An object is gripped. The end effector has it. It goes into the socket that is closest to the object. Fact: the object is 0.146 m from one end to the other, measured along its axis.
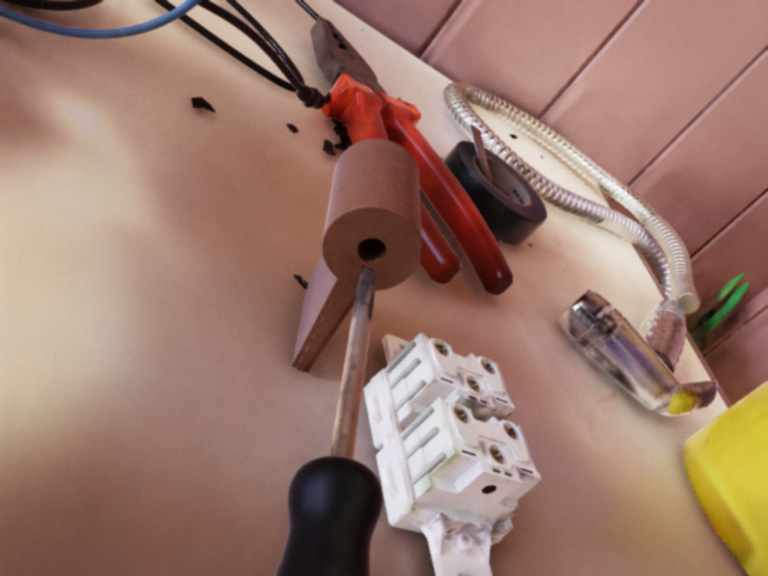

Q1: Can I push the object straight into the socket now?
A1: Not yet. Swing the object's rear end 3° right and 7° towards the camera, pivoting on its leading end. Then guide it straight in.
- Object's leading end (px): (369, 269)
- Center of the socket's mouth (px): (371, 250)
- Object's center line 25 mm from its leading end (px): (359, 337)
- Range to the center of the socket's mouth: 20.0 cm
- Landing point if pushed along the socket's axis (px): (370, 252)
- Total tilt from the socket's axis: 7°
